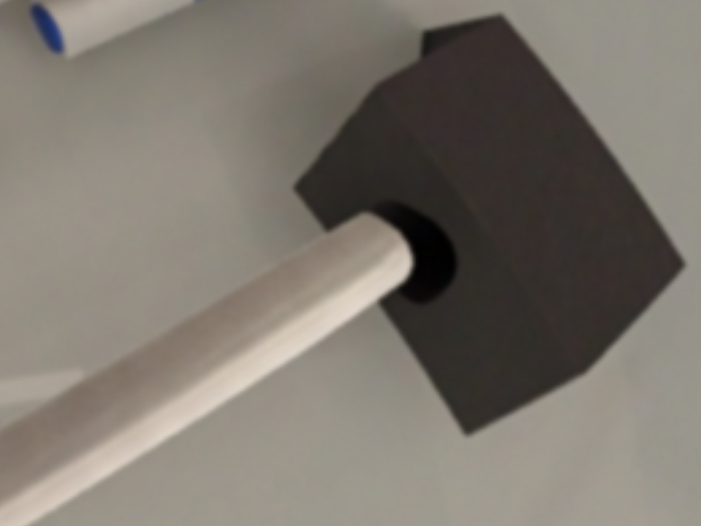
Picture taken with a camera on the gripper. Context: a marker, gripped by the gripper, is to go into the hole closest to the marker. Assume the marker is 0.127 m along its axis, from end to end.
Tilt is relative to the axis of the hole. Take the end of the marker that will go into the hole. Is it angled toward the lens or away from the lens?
Toward the lens

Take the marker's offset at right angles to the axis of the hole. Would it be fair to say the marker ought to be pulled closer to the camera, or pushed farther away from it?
pushed

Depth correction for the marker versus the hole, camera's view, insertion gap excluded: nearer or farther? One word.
farther

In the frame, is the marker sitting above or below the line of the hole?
Above
